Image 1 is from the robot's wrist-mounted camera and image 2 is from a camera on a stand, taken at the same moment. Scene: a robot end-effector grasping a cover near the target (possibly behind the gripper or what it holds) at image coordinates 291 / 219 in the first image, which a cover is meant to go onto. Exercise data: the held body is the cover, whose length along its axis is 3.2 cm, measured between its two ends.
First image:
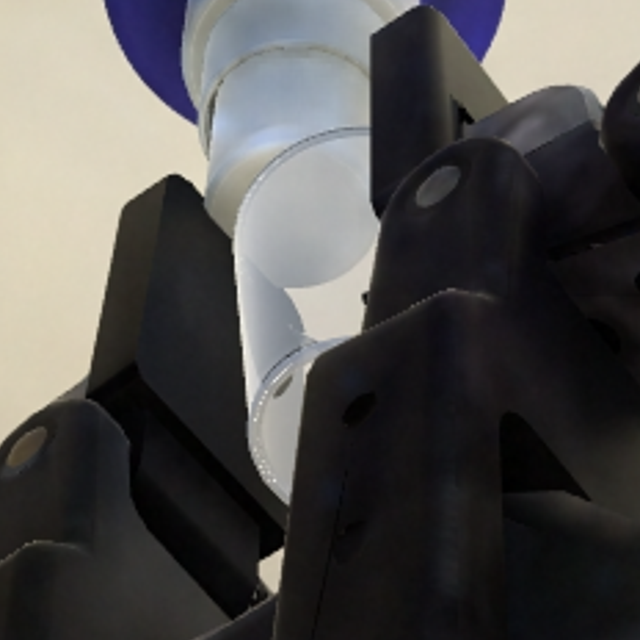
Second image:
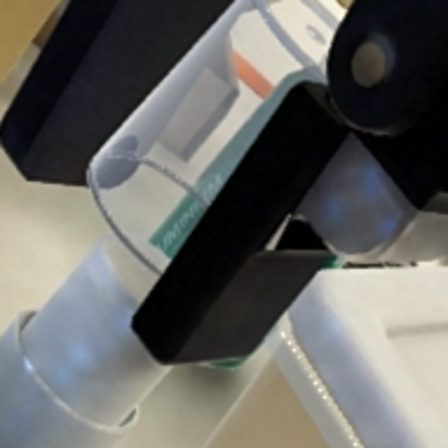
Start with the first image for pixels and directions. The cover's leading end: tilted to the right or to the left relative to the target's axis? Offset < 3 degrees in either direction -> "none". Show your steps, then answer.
Leading end at (366, 243)
10 mm back along its center line: (364, 297)
If it were straight, that would be at (366, 305)
The difference has a component of 2.5 px to the left
At about 10.8 px/mm, that's 2.5 / 10.8 = 0.2 mm
Its back end leans asin(0.2 / 10) = 1° that way, so its leading end points to the right
So: none

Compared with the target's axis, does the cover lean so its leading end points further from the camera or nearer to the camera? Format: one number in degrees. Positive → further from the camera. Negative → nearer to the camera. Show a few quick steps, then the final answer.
If it were straight, the cover would be seen about 35° from end-on
It's seen about 30° from end-on
Its back end leans 35 - 30 = 5° nearer to the camera, so its leading end points further from the camera
So: 5
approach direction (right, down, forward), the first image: [0.01, -0.48, 0.88]
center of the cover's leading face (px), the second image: (170, 229)
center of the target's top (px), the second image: (156, 280)
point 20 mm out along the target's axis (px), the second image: (256, 168)
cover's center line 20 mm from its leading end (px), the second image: (259, 109)
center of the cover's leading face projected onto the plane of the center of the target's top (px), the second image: (154, 248)
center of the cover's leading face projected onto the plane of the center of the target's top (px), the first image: (366, 223)
